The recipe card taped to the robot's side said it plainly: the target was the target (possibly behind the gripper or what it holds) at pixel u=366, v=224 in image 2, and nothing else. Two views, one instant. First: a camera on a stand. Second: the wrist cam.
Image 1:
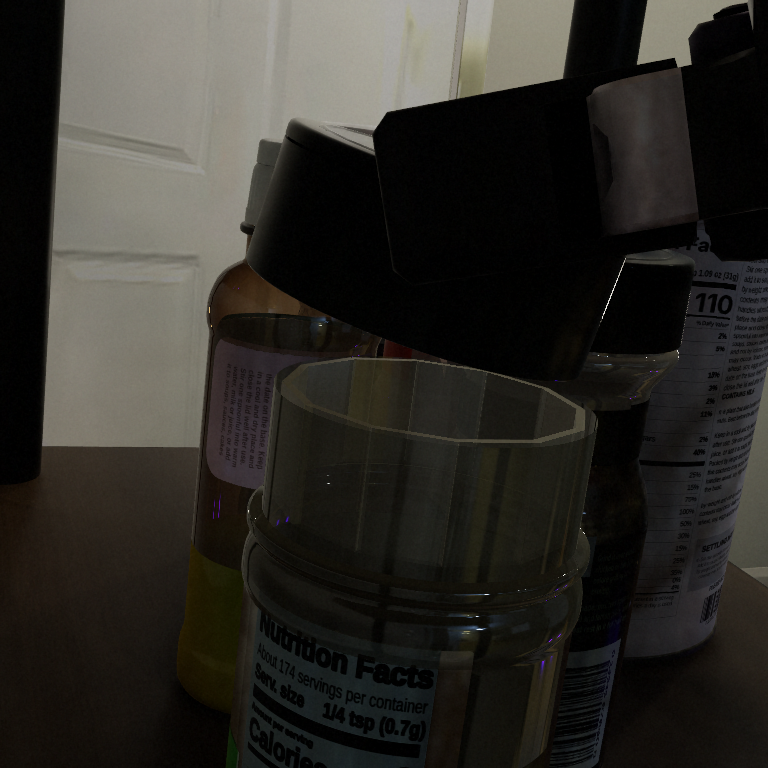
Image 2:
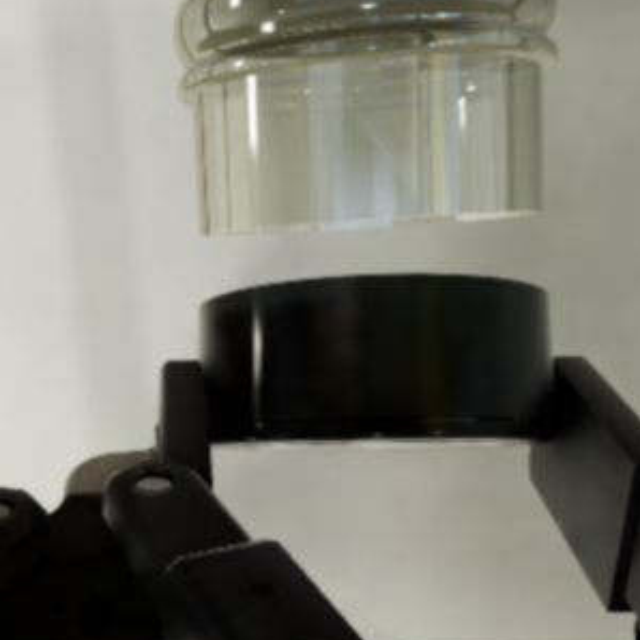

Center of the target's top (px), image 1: (435, 395)
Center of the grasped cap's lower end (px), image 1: (414, 312)
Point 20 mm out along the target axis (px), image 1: (452, 269)
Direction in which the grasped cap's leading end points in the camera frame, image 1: [-0.33, 0.91, 0.24]
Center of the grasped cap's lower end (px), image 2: (367, 306)
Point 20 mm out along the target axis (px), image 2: (371, 355)
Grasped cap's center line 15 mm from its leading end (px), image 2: (370, 400)
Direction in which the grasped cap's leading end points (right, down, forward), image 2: [-0.01, -1.00, 0.08]
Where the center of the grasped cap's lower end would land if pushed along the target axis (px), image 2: (364, 225)
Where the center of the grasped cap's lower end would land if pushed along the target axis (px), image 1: (403, 390)
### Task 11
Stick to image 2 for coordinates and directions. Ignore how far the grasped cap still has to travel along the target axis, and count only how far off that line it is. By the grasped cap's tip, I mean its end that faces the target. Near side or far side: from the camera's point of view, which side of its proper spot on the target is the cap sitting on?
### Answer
Far side
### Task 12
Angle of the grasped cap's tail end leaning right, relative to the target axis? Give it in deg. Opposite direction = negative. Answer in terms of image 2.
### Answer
-0.6
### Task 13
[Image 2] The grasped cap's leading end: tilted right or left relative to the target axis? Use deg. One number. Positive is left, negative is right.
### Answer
-0.6
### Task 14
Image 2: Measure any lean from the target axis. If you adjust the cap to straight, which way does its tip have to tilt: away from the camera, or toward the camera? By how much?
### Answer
Toward the camera, 12.1 degrees
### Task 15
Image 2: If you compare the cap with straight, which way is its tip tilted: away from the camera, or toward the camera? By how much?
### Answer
Away from the camera, 12.1 degrees
